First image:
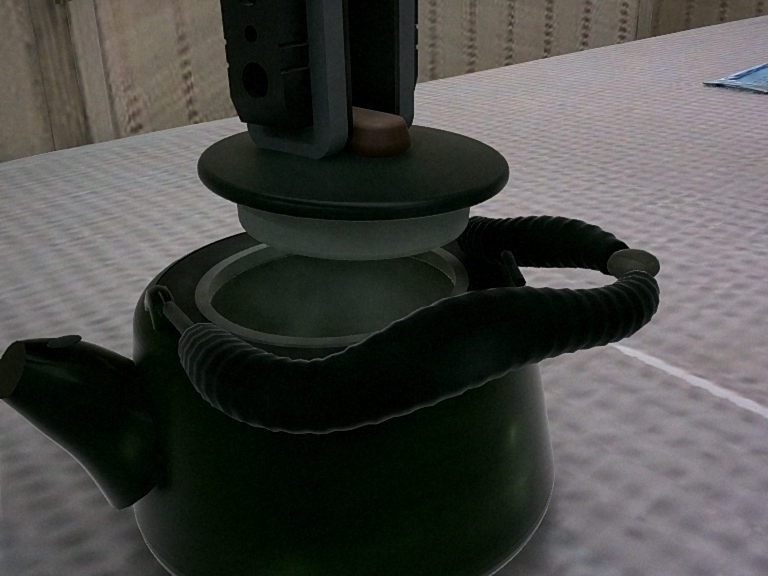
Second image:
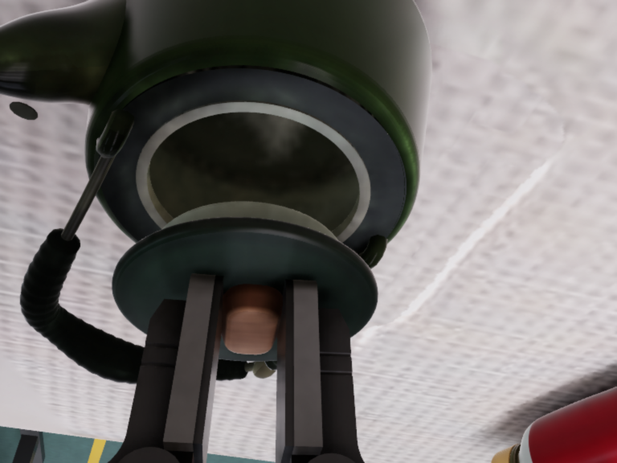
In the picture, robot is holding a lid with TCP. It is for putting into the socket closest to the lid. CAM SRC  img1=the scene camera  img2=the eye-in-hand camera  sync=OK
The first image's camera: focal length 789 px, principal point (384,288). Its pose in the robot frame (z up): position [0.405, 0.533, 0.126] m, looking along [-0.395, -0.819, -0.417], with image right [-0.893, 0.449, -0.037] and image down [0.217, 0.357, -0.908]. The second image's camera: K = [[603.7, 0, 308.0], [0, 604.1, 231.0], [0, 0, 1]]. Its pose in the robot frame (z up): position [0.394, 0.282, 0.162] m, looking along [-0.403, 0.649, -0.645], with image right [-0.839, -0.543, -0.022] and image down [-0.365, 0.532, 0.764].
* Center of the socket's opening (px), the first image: (332,278)
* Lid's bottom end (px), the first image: (354,217)
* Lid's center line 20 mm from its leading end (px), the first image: (355,121)
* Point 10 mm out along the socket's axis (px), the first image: (329,235)
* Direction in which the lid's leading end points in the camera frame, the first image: [-0.03, 0.91, 0.42]
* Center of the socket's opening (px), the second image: (253,196)
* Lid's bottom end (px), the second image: (249,259)
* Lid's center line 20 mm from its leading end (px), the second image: (244,332)
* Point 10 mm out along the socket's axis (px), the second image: (250,226)
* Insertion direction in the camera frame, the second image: [0.02, -0.76, 0.64]
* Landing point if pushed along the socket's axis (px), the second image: (254,214)
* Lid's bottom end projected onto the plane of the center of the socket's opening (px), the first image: (357,284)

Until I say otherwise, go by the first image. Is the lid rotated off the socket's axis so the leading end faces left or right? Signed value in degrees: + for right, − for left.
-4

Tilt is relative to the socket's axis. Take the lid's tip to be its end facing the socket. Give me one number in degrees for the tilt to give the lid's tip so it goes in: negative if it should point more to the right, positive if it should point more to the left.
-4°

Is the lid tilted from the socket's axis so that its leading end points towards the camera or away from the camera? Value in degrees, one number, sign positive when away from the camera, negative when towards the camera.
1

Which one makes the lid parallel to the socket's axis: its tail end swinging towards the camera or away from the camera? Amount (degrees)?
Away, 1 degree

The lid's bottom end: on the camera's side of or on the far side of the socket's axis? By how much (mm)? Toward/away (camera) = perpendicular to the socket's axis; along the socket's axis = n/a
Camera's side, 4.0 mm

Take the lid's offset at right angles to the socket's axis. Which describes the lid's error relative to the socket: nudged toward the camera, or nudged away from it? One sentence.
It's nudged toward the camera.
